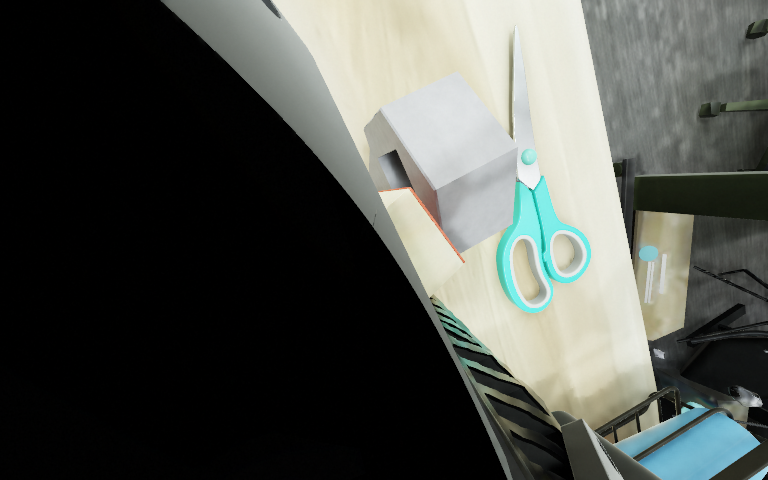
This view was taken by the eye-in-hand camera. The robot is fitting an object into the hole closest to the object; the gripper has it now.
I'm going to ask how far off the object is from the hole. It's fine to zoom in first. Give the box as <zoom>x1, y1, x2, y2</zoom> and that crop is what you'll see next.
<zoom>340, 80, 630, 370</zoom>
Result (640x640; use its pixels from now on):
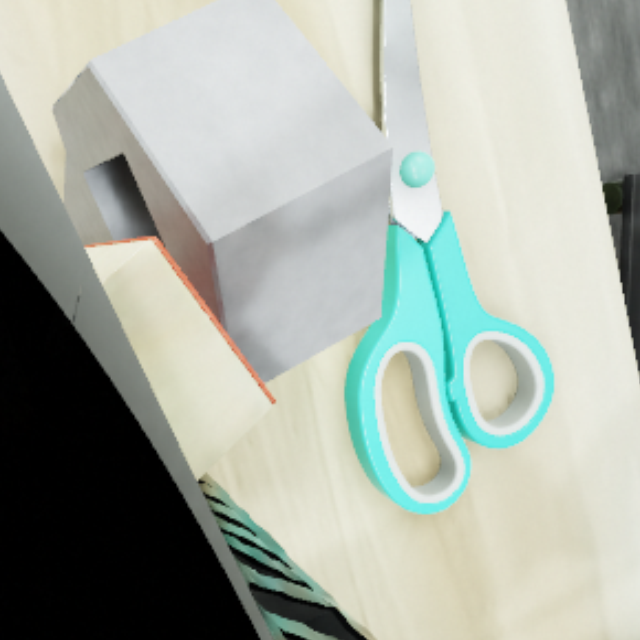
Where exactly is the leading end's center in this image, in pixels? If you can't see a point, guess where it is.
(172, 316)
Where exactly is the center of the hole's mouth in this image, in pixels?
(136, 242)
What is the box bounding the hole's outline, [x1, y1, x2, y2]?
[82, 152, 200, 327]
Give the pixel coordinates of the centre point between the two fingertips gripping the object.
(119, 360)
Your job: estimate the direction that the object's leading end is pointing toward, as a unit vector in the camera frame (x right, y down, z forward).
[0.73, -0.66, 0.16]
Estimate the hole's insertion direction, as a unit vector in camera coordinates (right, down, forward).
[0.87, -0.47, 0.13]
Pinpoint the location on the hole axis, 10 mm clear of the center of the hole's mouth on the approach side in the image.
(89, 266)
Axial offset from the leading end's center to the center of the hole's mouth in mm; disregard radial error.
6 mm
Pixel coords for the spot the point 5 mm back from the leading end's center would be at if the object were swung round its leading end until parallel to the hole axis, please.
(144, 331)
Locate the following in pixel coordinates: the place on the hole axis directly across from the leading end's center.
(107, 257)
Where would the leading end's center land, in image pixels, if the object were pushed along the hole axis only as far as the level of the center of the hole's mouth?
(207, 297)
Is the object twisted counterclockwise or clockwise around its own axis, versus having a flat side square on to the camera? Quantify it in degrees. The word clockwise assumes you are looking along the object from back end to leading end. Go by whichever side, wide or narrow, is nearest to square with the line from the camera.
Clockwise, 20°
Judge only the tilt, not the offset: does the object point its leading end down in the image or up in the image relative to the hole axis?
Up
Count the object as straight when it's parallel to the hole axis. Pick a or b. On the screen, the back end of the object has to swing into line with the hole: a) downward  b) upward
b
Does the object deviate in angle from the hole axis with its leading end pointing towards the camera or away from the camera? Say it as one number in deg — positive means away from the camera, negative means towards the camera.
+3
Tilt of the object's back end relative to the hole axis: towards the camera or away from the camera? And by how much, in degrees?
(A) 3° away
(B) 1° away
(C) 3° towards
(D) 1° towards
C
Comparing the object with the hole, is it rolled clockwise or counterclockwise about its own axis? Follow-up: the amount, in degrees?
0°
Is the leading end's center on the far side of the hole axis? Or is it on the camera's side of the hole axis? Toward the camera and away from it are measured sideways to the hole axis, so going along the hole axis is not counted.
Camera's side
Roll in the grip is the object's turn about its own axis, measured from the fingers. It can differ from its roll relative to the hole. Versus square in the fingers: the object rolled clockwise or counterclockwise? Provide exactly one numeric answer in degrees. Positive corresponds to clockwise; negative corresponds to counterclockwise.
0
